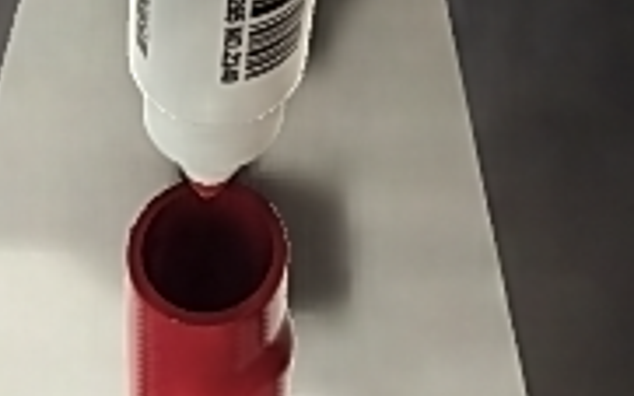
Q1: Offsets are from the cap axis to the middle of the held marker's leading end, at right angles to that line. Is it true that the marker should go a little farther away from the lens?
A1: No
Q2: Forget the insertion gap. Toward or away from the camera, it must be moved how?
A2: Toward the camera
